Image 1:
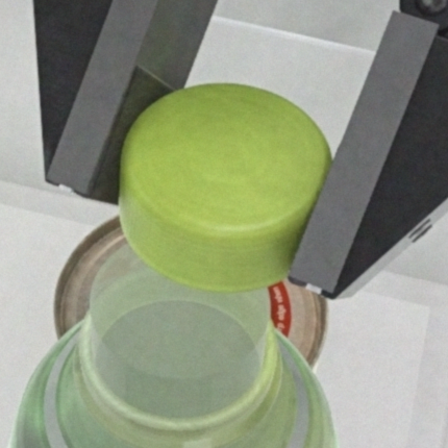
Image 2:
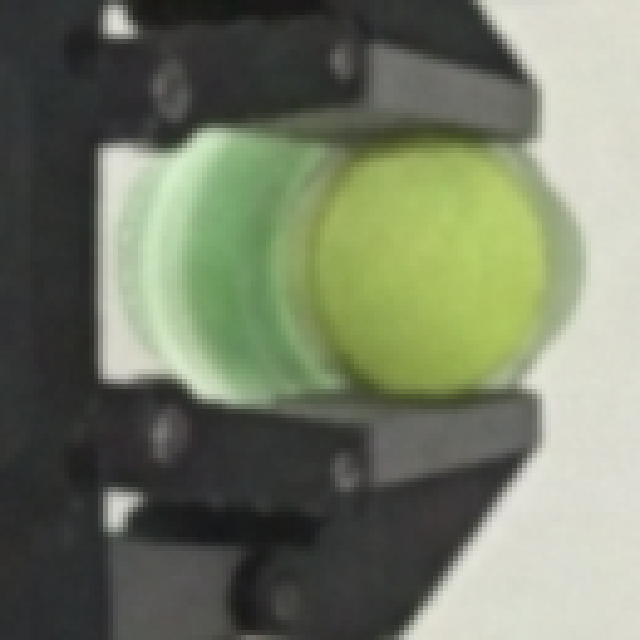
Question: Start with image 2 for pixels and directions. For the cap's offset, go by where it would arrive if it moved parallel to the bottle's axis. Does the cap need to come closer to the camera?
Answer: No.

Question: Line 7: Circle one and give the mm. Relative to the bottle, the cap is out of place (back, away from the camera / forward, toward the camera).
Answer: Forward, toward the camera, 14.5 mm
